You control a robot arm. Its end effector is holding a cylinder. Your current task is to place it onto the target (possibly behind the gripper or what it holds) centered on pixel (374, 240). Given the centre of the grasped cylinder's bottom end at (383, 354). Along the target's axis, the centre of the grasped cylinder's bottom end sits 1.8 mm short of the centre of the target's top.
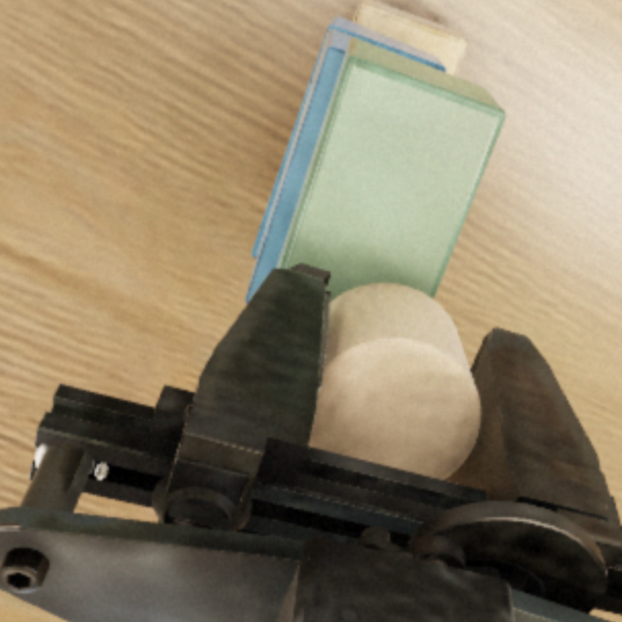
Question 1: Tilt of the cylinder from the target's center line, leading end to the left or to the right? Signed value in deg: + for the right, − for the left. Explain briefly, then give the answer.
Leading end at (383, 354)
30 mm back along its center line: (393, 419)
If it were straight, that would be at (388, 429)
The difference has a component of 5.3 px to the right
At about 6.01 px/mm, that's 5.3 / 6.01 = 0.9 mm
Its tail end leans asin(0.9 / 30) = 2° that way, so its leading end points to the left
So: -2
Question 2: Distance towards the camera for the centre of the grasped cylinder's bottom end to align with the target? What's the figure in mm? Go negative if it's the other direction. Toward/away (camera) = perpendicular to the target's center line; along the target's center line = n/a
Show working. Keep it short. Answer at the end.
Leading end at (383, 354), target at (374, 240)
Gap along the axis ≈ 1.8 mm
Pushed straight on, it lands at (383, 351)
Its miss has a component of 110.9 px further from the camera
Scale that way ≈ 4.85 px/mm
Offset = 110.9 / 4.85 = 22.9 mm
So: 22.9
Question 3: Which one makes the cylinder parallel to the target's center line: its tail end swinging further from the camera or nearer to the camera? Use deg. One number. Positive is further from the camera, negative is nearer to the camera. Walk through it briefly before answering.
Leading end at (383, 354)
30 mm back along its center line: (393, 419)
If it were straight, that would be at (388, 429)
The difference has a component of 9.0 px nearer to the camera
At about 5.27 px/mm, that's 9.0 / 5.27 = 1.7 mm
Its tail end leans asin(1.7 / 30) = 3° that way, so its leading end points further from the camera
So: 3
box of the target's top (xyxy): [250, 52, 509, 400]
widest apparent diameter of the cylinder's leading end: 155 px
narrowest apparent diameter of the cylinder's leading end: 141 px
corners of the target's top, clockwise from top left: (349, 52), (509, 113), (396, 400), (250, 357)
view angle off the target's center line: 18°
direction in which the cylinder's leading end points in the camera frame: [-0.12, -0.36, 0.93]
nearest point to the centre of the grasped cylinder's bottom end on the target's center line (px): (374, 243)
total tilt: 4°
